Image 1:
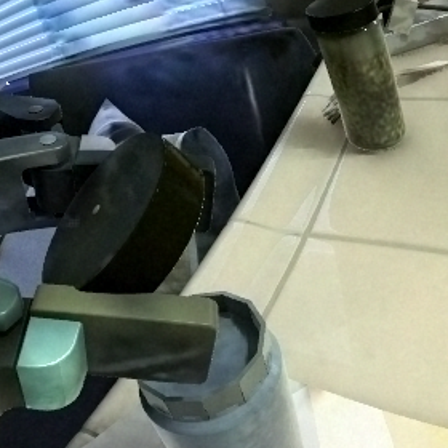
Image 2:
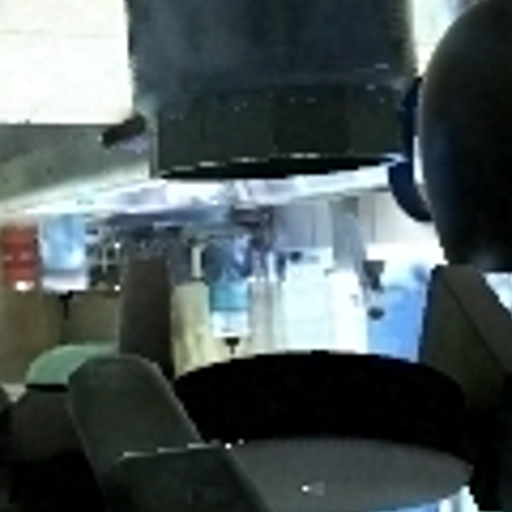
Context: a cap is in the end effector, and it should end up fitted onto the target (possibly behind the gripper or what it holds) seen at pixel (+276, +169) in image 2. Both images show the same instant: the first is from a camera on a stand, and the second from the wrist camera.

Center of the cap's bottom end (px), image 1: [138, 239]
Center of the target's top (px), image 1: [196, 342]
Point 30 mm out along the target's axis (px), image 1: [157, 257]
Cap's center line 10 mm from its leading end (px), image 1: [104, 215]
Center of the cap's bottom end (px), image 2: [307, 403]
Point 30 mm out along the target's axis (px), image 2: [289, 368]
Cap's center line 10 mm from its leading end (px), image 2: [310, 470]
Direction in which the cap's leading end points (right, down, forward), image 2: [0.03, -0.90, 0.44]
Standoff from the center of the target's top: 35.0 mm
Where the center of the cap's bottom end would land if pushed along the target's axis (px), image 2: [292, 166]
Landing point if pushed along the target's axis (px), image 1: [186, 338]
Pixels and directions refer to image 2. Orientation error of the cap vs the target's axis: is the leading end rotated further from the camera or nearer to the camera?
Further
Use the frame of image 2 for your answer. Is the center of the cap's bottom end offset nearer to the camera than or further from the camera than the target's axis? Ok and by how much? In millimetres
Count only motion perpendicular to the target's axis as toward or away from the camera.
2.6 mm nearer
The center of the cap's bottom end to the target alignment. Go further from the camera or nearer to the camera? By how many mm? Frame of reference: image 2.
2.6 mm further
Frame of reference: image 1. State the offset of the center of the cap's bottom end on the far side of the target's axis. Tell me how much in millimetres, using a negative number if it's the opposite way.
2.8
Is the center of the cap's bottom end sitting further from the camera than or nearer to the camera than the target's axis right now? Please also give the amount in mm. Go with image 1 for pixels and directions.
2.8 mm further
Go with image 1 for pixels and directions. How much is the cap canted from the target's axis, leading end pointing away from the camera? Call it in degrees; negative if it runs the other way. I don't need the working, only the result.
-5
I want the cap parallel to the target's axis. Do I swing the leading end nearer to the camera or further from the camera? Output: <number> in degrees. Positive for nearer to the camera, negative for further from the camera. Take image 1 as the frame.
-5
